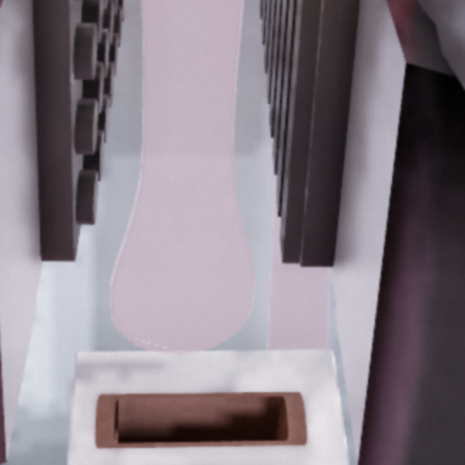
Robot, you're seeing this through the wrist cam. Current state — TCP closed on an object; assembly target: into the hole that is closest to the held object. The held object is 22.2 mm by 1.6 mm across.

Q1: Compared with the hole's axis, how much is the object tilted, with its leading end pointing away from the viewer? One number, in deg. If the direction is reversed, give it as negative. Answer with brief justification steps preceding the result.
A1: If it were straight, the object would be seen about 33° from end-on
It's seen about 28° from end-on
Its rear end leans 33 - 28 = 5° toward the viewer, so its leading end points away from the viewer
Answer: 5

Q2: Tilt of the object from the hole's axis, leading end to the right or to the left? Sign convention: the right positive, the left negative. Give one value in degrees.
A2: 1

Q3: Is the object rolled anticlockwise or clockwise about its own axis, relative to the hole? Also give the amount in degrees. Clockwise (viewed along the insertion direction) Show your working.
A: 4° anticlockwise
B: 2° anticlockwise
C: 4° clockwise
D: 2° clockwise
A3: Across its leading end, its midline runs from x=151, y=352 to x=209, y=348
Matched to the hole, that would run from x=151, y=351 to x=210, y=349
So it's rolled about 2° anticlockwise
Answer: B

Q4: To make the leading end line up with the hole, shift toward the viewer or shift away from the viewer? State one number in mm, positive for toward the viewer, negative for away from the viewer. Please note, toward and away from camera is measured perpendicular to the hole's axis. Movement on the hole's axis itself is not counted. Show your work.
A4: Leading end at x=180, y=350, hole at x=201, y=419
Gap along the axis ≈ 7.1 mm
Pushed straight in, it lands at x=178, y=375
Its miss has a component of 41.4 px away from the viewer
Scale that way ≈ 5.86 px/mm
Offset = 41.4 / 5.86 = 7.1 mm
Answer: 7.1

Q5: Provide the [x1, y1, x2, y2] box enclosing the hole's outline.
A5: [113, 396, 289, 443]

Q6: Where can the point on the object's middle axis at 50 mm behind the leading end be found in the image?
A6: x=187, y=161

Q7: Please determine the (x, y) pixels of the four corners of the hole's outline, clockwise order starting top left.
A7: x=115, y=398, x=285, y=396, x=289, y=440, x=113, y=443

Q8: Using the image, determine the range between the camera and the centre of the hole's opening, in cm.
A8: 19.4 cm

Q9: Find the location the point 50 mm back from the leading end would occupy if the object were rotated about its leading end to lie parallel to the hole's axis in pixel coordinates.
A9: x=196, y=134
